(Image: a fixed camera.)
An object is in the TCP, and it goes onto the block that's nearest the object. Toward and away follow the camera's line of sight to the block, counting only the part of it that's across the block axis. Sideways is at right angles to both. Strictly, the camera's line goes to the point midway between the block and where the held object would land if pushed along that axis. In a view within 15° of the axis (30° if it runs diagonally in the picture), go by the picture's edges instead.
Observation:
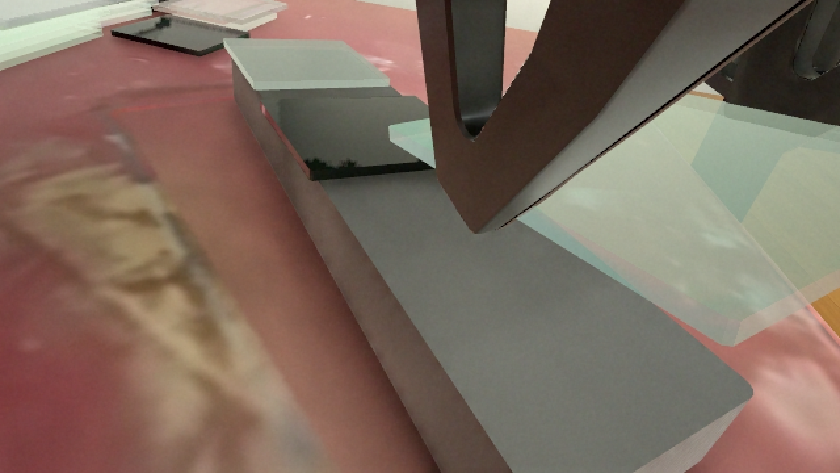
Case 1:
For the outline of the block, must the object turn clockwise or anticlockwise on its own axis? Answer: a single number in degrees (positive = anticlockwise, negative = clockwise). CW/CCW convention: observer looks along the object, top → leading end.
1

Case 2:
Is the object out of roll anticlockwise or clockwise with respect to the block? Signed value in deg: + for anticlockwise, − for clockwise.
-1

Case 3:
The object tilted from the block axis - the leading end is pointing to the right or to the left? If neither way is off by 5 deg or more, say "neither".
Right

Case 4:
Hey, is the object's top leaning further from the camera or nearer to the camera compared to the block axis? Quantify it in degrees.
1 deg further

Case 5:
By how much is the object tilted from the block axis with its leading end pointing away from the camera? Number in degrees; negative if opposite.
-1
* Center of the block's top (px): [502, 270]
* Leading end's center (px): [654, 159]
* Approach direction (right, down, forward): [-0.15, 0.82, 0.56]
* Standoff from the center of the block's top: 32.2 mm
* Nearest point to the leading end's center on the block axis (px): [545, 131]
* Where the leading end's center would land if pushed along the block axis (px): [592, 297]
